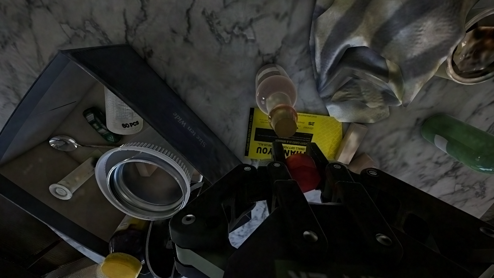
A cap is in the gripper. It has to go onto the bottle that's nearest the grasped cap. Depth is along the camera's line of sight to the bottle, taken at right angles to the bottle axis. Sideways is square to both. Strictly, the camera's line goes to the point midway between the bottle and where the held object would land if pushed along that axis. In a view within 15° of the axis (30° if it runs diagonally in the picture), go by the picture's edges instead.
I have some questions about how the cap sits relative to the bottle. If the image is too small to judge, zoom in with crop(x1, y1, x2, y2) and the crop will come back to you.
crop(240, 100, 350, 210)
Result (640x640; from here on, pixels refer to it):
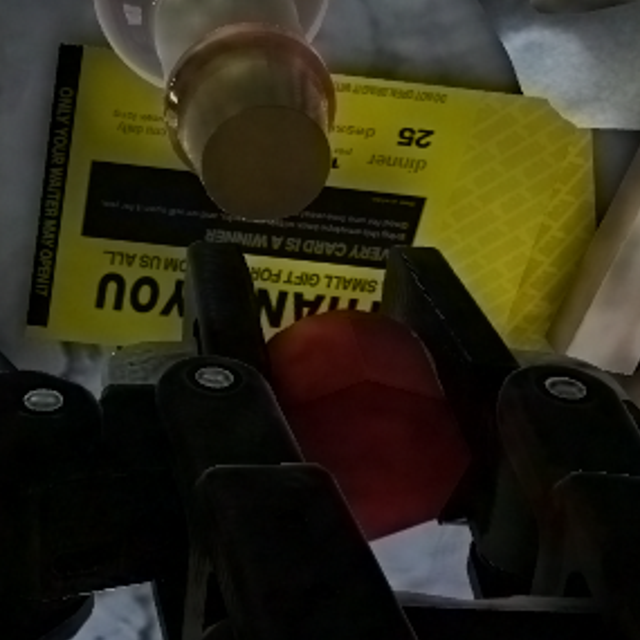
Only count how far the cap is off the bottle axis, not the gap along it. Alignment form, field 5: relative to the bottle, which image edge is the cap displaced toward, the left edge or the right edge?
Right edge
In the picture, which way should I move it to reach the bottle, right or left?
left
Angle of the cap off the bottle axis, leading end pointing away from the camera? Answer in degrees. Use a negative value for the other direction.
0
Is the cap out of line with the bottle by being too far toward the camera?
No
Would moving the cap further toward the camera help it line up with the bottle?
Yes
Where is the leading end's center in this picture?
(339, 389)
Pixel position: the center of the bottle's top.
(265, 165)
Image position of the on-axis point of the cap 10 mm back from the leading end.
(355, 440)
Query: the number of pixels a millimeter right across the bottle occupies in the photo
7.3
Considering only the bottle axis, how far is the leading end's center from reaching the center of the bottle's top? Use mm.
29.1 mm
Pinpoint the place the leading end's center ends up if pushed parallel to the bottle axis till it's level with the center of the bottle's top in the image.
(302, 268)
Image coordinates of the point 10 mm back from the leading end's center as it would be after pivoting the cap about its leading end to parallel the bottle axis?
(355, 440)
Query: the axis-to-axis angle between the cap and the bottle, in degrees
1°
